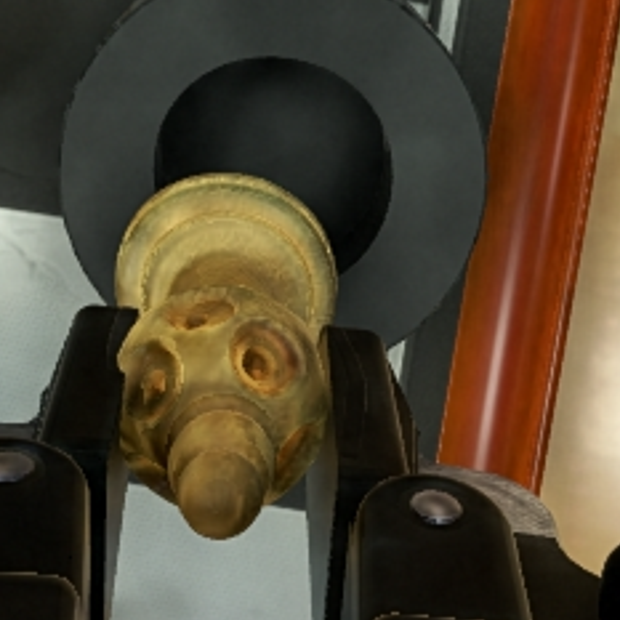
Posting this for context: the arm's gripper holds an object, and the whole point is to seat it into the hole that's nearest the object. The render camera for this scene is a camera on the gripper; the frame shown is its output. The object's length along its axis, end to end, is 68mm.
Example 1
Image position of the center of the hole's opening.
[271, 176]
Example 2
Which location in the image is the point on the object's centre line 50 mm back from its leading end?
[220, 426]
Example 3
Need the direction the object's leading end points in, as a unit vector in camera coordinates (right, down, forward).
[0.03, -0.05, 1.00]
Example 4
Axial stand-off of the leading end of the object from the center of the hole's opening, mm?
Can't tell exactly from nearly end-on: probably 5 to 25 mm. A look from the side would help.
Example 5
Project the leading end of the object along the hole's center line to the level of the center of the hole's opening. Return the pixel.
[226, 258]
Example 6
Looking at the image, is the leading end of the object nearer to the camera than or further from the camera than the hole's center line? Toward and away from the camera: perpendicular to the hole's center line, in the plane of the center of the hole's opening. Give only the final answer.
further
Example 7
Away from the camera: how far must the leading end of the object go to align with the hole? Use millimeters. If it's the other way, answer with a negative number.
-11.8
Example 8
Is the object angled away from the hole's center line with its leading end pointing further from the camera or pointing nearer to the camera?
further
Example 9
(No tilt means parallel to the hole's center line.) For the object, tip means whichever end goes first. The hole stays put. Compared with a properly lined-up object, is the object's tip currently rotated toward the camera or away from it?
The tip is rotated 3° away from the camera.
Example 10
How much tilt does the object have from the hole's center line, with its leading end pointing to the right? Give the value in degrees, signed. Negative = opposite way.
-1
